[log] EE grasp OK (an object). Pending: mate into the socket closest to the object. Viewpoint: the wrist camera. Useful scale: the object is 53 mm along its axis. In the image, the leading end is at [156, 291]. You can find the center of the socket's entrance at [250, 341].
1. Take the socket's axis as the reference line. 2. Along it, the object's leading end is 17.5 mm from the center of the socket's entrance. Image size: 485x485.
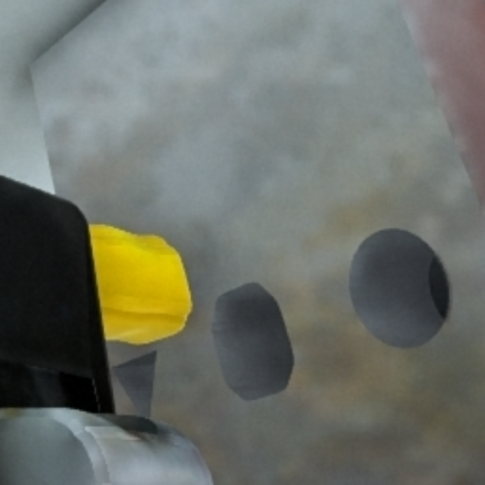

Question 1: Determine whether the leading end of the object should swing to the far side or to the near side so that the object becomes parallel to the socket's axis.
near side
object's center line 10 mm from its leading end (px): [113, 285]
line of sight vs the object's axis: 35.0 degrees
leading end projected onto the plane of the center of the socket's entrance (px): [247, 288]
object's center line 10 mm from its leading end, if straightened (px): [99, 292]
